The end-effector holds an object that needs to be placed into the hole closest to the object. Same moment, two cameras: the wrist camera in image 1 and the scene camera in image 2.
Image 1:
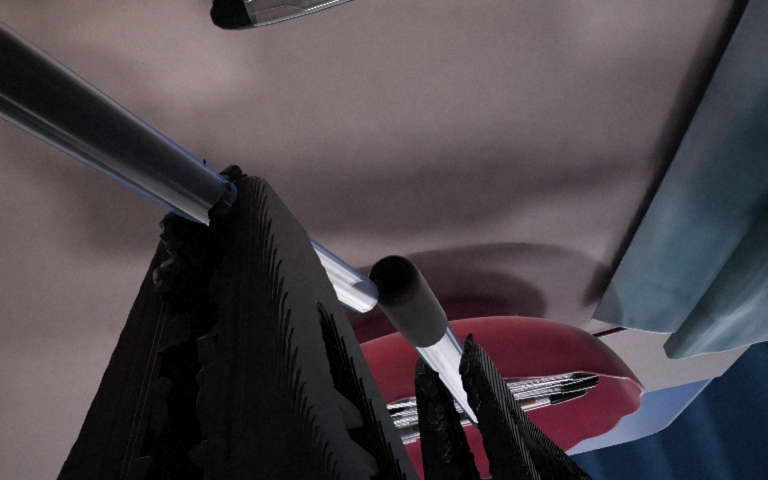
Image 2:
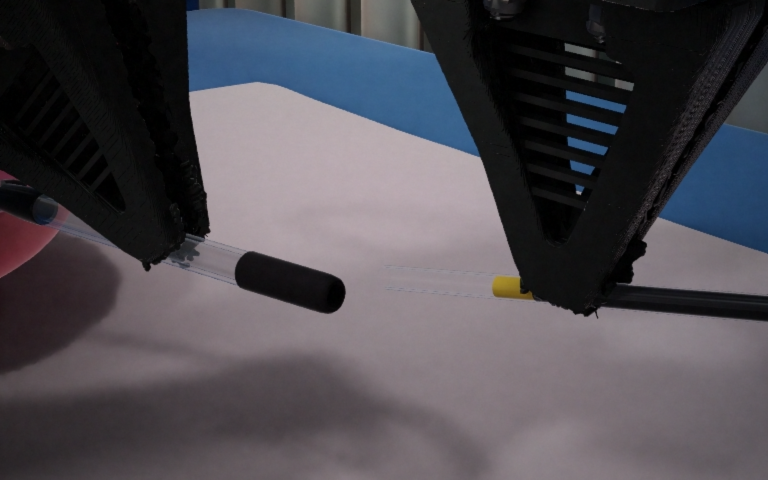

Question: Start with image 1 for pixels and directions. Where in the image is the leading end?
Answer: [361, 295]

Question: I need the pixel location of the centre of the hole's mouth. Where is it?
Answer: [391, 277]

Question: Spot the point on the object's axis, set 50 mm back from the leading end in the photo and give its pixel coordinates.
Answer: [235, 217]

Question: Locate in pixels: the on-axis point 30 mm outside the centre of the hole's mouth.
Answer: [337, 199]

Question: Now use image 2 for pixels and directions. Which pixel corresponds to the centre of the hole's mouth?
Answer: [334, 296]

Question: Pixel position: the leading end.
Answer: [383, 277]

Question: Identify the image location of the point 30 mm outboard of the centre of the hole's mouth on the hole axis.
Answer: [438, 332]

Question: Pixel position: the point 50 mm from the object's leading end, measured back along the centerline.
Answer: [574, 292]

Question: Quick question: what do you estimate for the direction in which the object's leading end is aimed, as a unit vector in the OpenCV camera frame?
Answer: [-0.80, -0.05, 0.59]

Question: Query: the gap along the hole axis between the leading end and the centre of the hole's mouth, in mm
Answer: 12 mm

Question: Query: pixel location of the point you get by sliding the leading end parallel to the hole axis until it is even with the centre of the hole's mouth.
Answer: [344, 264]

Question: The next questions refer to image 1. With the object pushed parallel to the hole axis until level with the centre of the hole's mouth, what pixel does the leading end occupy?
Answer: [381, 320]

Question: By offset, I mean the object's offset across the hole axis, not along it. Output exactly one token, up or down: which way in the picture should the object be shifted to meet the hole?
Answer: up

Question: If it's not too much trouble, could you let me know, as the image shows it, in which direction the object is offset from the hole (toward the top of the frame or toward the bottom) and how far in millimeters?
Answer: Toward the bottom of the frame, 8 mm

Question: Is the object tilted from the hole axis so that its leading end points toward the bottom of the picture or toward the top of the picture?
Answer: up

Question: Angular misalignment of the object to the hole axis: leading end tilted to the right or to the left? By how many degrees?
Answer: left, 0.6 degrees

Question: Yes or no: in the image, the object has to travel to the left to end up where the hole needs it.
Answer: No

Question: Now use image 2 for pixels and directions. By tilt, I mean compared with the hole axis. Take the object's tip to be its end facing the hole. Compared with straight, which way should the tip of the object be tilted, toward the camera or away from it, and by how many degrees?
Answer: Toward the camera, 4.0°

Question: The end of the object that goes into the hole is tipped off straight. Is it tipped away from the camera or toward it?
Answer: away
